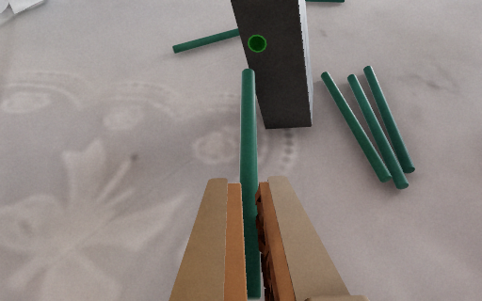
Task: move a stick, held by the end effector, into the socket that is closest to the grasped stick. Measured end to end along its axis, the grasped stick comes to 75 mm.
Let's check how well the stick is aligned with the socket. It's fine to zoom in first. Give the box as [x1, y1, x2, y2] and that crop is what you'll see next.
[160, 10, 290, 140]
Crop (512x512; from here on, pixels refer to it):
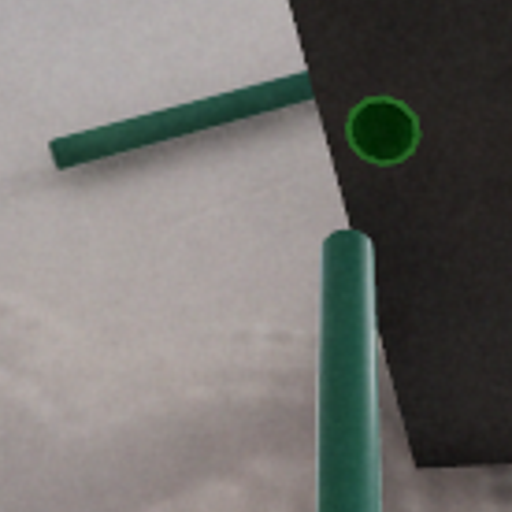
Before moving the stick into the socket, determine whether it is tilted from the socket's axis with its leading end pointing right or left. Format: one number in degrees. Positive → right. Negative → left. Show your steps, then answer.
Leading end at [346, 248]
30 mm back along its center line: [348, 492]
If it were straight, that would be at [283, 481]
The difference has a component of 65.2 px right
At about 13.04 px/mm, that's 65.2 / 13.04 = 5.0 mm
Its tail end leans asin(5.0 / 30) = 10° that way, so its leading end points left
Final answer: -10
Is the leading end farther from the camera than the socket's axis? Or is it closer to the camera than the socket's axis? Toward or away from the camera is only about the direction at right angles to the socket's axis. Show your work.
Leading end at [346, 248], socket at [382, 131]
Gap along the axis ≈ 13.3 mm
Pushed straight in, it lands at [368, 170]
Its miss has a component of 41.3 px farther from the camera
Scale that way ≈ 9.12 px/mm
Offset = 41.3 / 9.12 = 4.5 mm
Final answer: Farther
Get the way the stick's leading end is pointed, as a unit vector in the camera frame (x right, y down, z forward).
[0.01, -0.79, 0.62]
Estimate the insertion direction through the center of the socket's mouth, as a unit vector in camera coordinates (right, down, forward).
[0.18, -0.76, 0.63]
